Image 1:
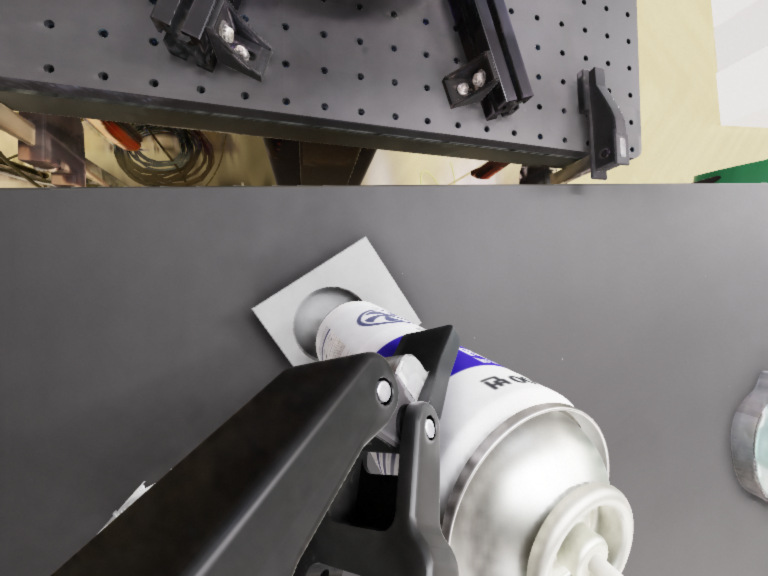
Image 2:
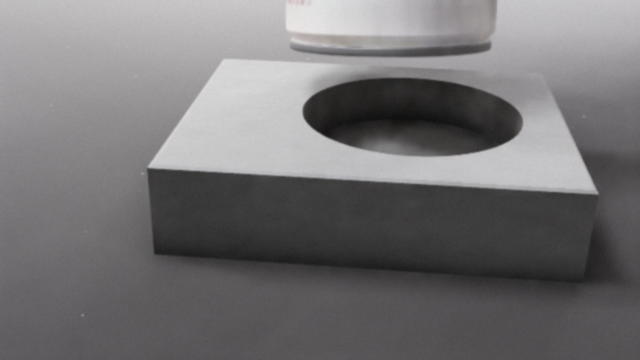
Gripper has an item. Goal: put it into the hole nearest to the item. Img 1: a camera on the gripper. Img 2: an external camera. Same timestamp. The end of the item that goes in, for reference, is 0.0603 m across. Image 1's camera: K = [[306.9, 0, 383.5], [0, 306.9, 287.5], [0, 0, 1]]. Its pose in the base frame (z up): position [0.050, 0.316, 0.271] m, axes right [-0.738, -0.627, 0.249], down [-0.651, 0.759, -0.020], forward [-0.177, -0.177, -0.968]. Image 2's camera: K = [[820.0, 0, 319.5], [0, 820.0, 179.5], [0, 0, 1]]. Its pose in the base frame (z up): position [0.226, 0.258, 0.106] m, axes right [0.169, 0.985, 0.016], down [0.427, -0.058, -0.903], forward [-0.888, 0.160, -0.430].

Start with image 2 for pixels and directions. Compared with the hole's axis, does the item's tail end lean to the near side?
No
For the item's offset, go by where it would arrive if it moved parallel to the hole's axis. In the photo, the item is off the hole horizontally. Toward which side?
The left side
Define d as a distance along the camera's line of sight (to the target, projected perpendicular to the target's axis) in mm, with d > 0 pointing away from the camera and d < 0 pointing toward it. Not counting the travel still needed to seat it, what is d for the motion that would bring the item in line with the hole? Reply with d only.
-16
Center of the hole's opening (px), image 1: (332, 325)
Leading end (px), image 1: (354, 338)
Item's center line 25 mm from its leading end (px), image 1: (364, 348)
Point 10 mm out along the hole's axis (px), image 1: (333, 326)
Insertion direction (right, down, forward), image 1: [-0.25, 0.02, 0.97]
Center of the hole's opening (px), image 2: (411, 112)
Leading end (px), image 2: (389, 48)
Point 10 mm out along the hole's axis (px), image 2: (414, 78)
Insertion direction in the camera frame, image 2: [-0.02, 0.90, 0.43]
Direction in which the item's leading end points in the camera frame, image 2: [0.00, 0.97, 0.24]
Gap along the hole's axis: 13 mm
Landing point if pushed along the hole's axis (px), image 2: (387, 92)
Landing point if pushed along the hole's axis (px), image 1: (351, 336)
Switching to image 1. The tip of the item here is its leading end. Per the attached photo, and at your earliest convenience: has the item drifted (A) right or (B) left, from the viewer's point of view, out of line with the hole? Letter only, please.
A
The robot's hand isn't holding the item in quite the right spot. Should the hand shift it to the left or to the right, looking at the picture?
It should shift it to the left.
